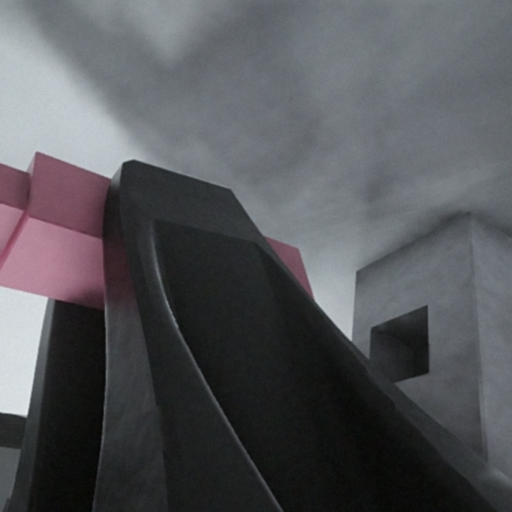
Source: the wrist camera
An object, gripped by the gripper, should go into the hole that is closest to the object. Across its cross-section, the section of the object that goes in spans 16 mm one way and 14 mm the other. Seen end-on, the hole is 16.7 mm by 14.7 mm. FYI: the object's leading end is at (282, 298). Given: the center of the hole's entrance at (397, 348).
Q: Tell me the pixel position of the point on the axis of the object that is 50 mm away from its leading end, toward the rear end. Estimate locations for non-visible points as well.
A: (27, 221)
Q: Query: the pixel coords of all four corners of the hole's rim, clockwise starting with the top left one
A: (370, 327), (427, 304), (429, 373), (367, 390)
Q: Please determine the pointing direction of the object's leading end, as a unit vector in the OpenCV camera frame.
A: [0.80, 0.27, 0.54]
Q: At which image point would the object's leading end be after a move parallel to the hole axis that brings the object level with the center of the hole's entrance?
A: (378, 342)
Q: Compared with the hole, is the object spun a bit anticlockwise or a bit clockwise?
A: anticlockwise
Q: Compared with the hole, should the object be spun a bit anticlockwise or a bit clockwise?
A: clockwise
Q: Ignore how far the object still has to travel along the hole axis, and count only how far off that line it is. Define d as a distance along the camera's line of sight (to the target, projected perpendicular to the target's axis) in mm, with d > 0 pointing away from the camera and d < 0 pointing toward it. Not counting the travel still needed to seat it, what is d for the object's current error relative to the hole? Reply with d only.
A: 6.5
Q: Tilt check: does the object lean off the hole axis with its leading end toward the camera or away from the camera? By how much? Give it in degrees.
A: away, 10°
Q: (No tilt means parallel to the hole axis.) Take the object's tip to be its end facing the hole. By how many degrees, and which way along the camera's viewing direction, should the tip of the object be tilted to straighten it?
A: 10° toward the camera
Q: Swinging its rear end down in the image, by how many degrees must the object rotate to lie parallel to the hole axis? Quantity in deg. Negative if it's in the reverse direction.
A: -6
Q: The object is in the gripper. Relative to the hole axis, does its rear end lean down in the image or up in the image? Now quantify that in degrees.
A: down, 6°
